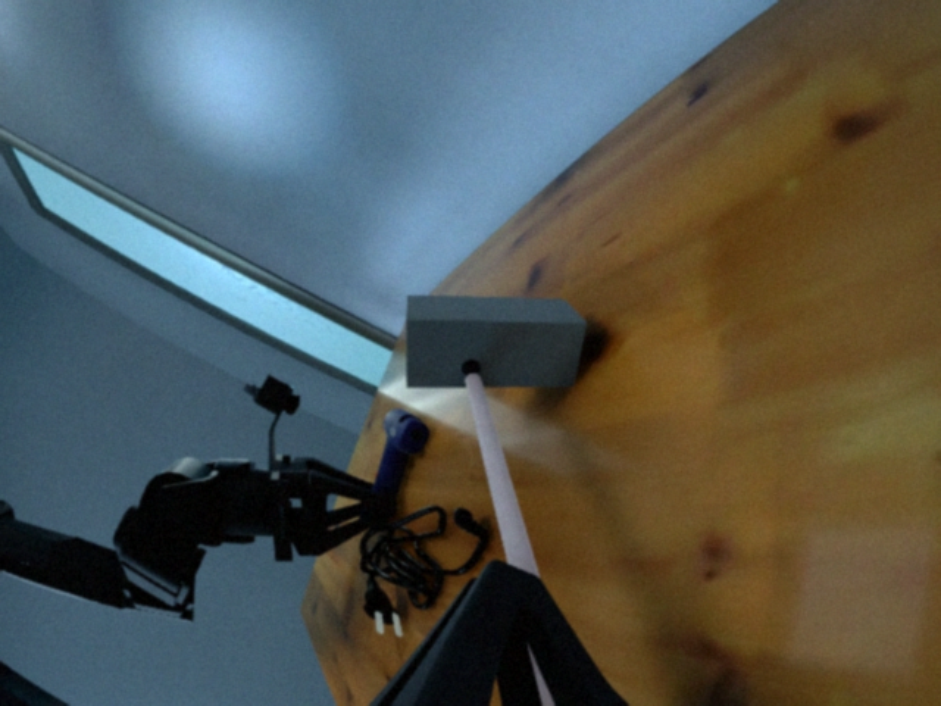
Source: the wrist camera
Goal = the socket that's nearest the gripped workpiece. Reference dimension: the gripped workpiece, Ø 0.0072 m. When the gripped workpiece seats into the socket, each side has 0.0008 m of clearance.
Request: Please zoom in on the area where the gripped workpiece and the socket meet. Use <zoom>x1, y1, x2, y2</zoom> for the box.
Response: <zoom>400, 330, 550, 480</zoom>
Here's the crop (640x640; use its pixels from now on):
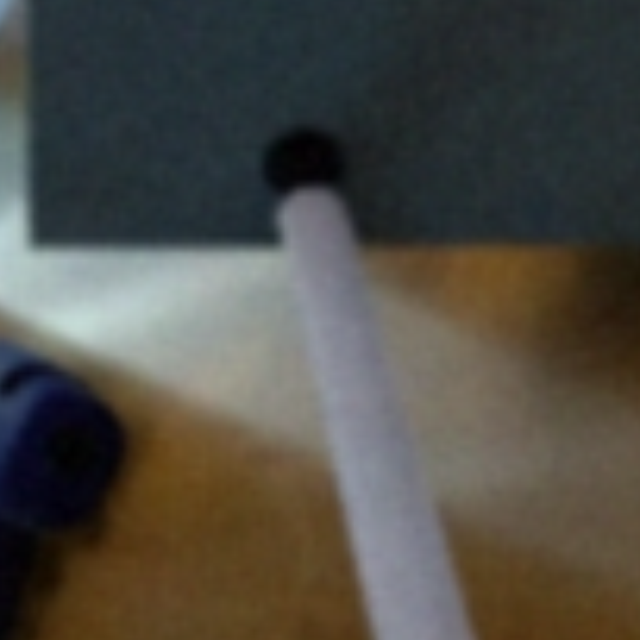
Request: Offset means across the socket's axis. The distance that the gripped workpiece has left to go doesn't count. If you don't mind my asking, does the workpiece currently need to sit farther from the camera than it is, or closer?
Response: closer
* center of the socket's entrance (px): (303, 165)
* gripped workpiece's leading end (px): (311, 214)
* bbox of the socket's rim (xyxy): [262, 128, 344, 201]
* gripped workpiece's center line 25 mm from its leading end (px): (345, 343)
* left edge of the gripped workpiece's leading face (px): (278, 222)
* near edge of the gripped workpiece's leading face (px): (303, 186)
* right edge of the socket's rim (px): (343, 154)
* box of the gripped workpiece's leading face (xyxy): [277, 185, 344, 243]
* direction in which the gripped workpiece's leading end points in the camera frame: [-0.13, -0.44, 0.89]
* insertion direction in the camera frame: [-0.12, -0.45, 0.88]
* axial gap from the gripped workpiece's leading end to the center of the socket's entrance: 1 mm
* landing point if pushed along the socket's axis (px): (309, 209)
